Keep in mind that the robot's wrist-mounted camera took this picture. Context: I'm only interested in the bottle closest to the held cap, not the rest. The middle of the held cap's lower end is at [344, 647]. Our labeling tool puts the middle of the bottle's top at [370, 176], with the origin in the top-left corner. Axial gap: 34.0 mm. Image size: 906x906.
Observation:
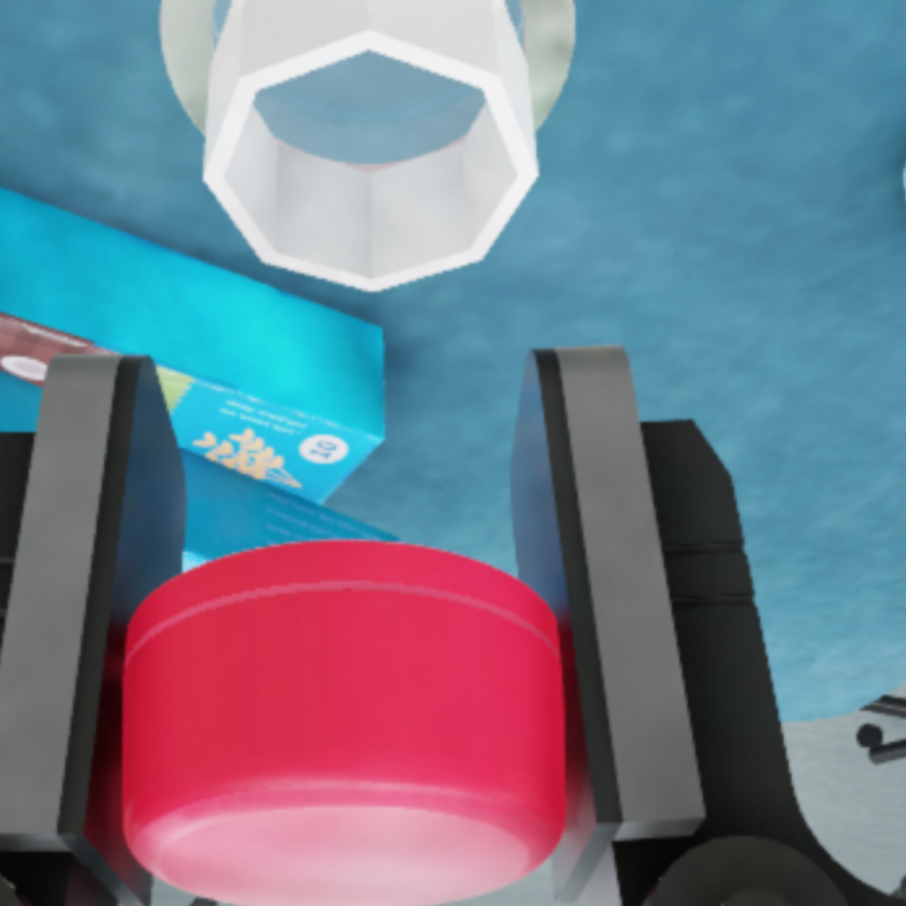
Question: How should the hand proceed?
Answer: Shift the held cap 2.3 mm right and 11.7 mm toward the camera. Then guide it straight on.
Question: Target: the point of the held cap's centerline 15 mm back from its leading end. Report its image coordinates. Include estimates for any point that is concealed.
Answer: [346, 850]
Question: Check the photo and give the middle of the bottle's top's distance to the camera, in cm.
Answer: 10.0 cm
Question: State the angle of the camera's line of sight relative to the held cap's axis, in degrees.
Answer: 64 degrees
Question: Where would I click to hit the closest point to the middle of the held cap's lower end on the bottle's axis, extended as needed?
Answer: [378, 566]
